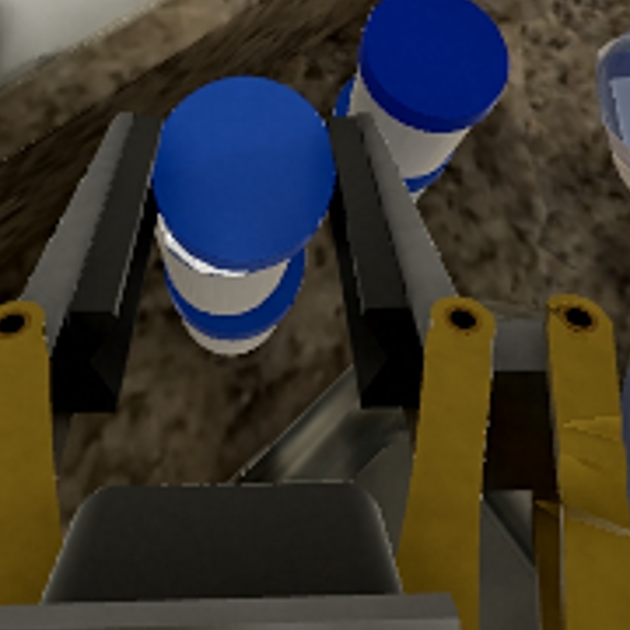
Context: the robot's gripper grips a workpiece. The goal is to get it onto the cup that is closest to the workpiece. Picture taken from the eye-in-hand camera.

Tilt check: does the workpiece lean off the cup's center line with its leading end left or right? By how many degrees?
Right, 1°
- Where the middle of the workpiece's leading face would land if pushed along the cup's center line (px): (242, 187)
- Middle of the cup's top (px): (229, 189)
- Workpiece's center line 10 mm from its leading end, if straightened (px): (245, 159)

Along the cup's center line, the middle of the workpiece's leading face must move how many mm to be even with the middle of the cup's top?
Hard to tell from this far: probably 0 to 18 mm. A closer look would help.
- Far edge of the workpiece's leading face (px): (249, 90)
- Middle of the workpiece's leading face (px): (244, 174)
